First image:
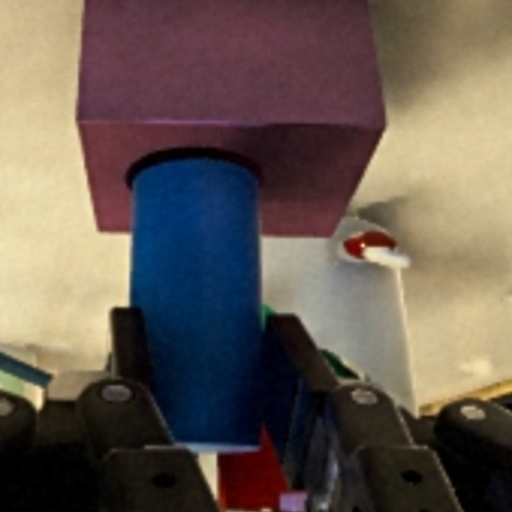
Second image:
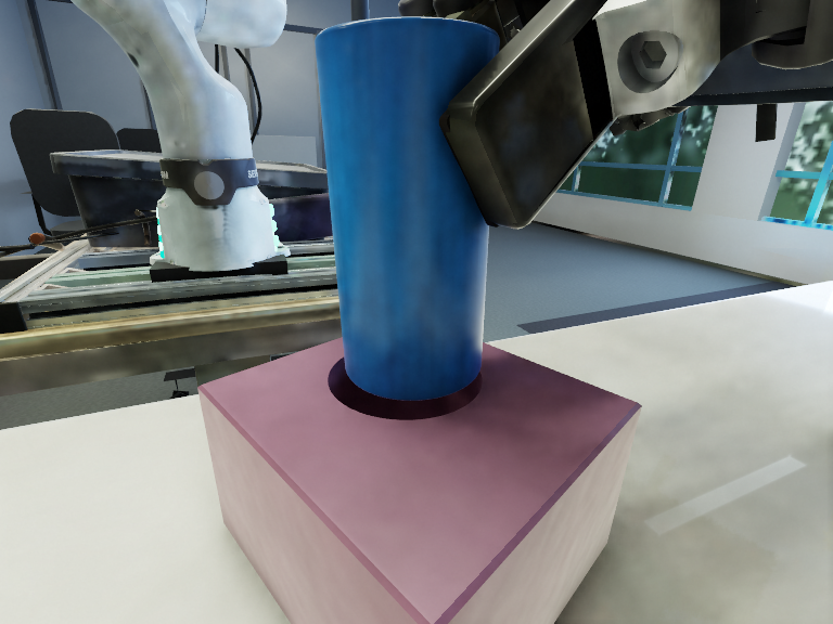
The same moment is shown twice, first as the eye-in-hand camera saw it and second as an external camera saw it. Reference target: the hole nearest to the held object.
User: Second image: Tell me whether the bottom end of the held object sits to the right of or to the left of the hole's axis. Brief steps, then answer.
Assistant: Leading end at (413, 362), hole at (405, 374)
Gap along the axis ≈ 2.1 mm
Pushed straight in, it lands at (413, 371)
Its miss has a component of 7.6 px right
Scale that way ≈ 4.53 px/mm
Offset = 7.6 / 4.53 = 1.7 mm
Final answer: right
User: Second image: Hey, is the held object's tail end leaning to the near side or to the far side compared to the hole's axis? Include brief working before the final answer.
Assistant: If it were straight, the held object would be seen about 62° from end-on
It's seen about 60° from end-on
Its tail end leans 62 - 60 = 2° to the near side, so its leading end points to the far side
Final answer: near side
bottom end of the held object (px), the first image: (195, 184)
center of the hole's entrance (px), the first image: (194, 180)
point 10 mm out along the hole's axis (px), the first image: (194, 219)
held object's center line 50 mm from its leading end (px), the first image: (193, 399)
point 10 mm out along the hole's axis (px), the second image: (406, 332)
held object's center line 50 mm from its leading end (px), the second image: (408, 111)
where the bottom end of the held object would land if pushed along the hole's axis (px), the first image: (195, 176)
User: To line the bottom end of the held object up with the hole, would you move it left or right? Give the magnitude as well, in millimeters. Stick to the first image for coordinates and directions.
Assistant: left, 0.2 mm
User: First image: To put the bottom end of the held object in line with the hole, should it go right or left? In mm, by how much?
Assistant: left, 0.2 mm
